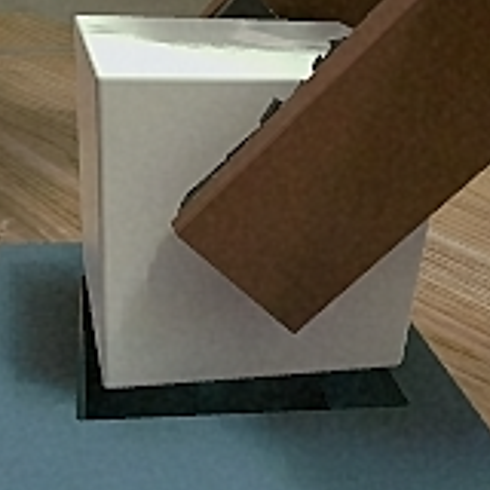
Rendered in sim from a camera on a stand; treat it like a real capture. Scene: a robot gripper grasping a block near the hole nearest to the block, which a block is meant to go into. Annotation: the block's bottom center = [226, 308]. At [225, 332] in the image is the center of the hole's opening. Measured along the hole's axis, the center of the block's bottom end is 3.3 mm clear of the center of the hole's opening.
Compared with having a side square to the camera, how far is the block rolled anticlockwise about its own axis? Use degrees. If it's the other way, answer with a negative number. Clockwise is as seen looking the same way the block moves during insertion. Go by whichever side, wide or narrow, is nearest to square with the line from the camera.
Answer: +15
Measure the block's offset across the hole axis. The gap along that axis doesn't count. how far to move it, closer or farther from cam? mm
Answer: closer, 4.3 mm
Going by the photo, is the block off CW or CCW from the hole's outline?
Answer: It's off 5° CCW.
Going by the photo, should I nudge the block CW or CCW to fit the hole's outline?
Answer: Nudge it 5° CW.
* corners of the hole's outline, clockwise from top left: [80, 275], [328, 271], [411, 406], [75, 421]
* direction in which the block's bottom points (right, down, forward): [-0.06, 0.87, 0.49]
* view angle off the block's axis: 62°
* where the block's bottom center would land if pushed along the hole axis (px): [225, 322]
